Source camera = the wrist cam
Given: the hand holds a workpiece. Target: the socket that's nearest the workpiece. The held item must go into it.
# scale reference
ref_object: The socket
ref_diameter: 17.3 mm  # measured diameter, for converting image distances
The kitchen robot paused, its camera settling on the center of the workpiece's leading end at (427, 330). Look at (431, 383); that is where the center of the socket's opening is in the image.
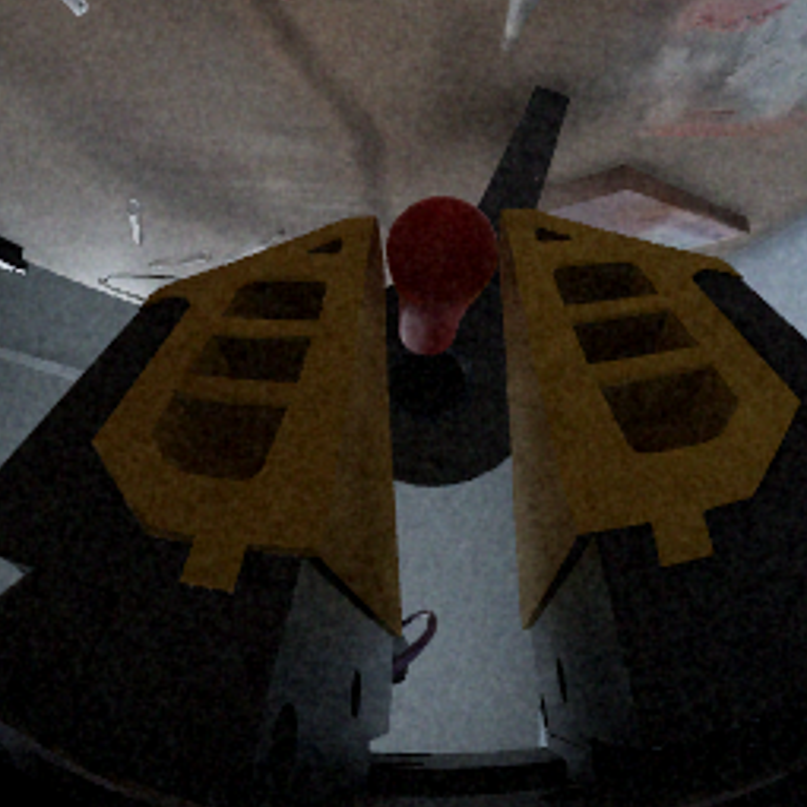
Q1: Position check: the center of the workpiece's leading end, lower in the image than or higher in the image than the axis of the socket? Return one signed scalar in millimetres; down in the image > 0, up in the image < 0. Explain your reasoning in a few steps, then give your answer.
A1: Leading end at (427, 330), socket at (431, 383)
Gap along the axis ≈ 10.0 mm
Pushed straight in, it lands at (425, 334)
Its miss has a component of 48.7 px up in the image
Scale that way ≈ 4.79 px/mm
Offset = 48.7 / 4.79 = 10.2 mm
Answer: -10.2
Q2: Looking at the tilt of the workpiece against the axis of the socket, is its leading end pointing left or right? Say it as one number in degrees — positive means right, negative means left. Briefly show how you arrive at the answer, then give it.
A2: Leading end at (427, 330)
30 mm back along its center line: (440, 260)
If it were straight, that would be at (433, 314)
The difference has a component of 7.5 px right
At about 7.16 px/mm, that's 7.5 / 7.16 = 1.0 mm
Its tail end leans asin(1.0 / 30) = 2° that way, so its leading end points left
Answer: -2
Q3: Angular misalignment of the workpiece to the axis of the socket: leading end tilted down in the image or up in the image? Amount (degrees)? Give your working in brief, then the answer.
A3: Leading end at (427, 330)
30 mm back along its center line: (440, 260)
If it were straight, that would be at (433, 314)
The difference has a component of 56.0 px up in the image
At about 6.83 px/mm, that's 56.0 / 6.83 = 8.2 mm
Its tail end leans asin(8.2 / 30) = 16° that way, so its leading end points down in the image
Answer: down, 16°
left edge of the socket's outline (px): (386, 381)
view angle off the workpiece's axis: 20°
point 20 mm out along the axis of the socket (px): (435, 384)
